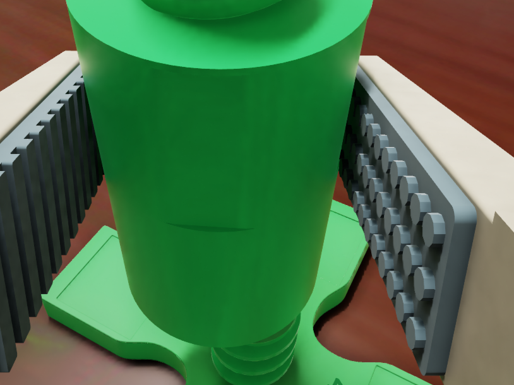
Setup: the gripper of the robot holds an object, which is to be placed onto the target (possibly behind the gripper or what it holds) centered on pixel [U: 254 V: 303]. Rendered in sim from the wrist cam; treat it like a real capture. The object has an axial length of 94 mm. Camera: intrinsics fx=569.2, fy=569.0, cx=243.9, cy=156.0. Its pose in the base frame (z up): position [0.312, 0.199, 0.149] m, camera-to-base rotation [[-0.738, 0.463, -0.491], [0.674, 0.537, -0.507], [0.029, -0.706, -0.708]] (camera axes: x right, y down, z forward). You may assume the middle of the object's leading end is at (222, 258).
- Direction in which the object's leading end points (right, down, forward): [-0.02, 0.71, 0.71]
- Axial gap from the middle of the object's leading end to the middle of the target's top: 25 mm
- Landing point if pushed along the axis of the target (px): (222, 314)
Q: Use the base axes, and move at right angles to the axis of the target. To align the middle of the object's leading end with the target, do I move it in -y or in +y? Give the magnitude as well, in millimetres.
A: +y, 3 mm
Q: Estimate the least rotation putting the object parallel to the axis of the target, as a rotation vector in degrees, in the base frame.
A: [0, 0, 0]
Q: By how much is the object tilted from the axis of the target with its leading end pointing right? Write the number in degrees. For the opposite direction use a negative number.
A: +0.3
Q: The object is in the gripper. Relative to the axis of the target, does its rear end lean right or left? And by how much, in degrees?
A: Left, 0.3 deg
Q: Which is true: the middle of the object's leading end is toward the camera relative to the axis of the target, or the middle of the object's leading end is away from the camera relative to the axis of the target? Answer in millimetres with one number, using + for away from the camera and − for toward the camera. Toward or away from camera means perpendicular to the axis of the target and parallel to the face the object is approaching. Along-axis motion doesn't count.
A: -4
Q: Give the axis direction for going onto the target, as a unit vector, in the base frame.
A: [0.00, 0.00, -1.00]
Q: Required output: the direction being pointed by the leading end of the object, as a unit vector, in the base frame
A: [0.00, 0.00, -1.00]
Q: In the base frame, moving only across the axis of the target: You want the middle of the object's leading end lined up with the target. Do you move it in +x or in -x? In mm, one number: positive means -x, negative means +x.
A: +8
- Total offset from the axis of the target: 9 mm
